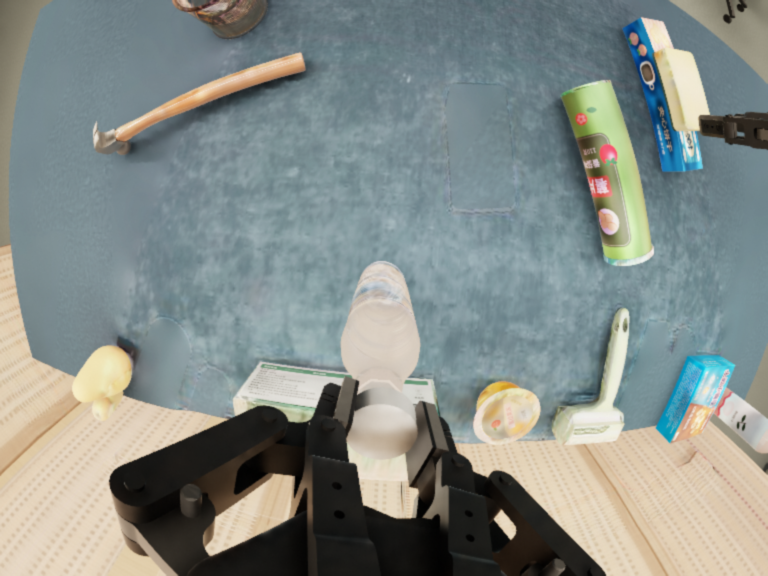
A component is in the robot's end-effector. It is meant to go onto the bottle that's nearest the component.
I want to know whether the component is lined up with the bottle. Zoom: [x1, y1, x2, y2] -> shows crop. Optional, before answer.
[290, 300, 440, 450]
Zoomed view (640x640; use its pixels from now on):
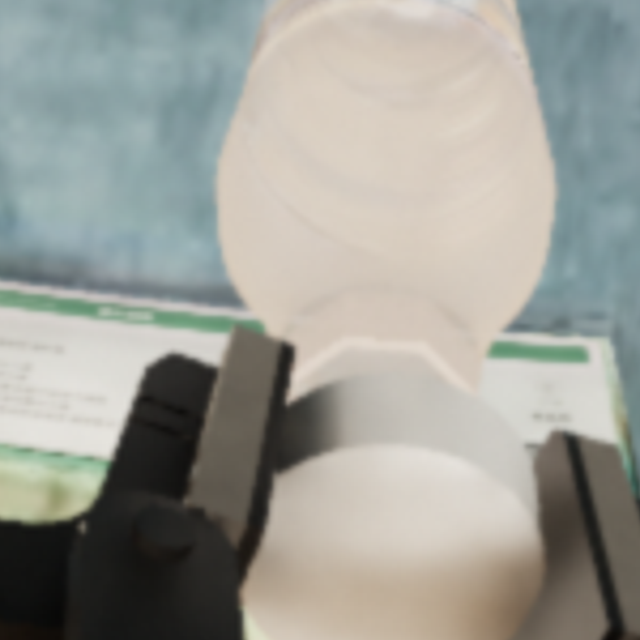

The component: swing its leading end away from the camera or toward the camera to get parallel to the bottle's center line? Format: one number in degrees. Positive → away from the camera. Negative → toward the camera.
-2

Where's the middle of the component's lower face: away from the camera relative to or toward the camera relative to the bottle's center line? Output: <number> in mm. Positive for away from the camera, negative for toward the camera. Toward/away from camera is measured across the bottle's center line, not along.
-5

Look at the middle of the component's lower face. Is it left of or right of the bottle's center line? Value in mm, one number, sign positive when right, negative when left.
2

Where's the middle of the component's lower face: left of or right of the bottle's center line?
right

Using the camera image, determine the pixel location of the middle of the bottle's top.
(376, 421)

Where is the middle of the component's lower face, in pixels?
(389, 494)

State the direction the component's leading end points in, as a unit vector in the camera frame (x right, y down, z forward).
[0.01, -0.24, 0.97]

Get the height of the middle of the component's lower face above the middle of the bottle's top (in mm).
21

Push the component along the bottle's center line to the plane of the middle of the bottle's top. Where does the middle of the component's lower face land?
(392, 386)

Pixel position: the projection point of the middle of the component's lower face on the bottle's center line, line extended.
(372, 530)

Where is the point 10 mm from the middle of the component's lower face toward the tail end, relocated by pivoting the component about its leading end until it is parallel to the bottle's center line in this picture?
(388, 554)
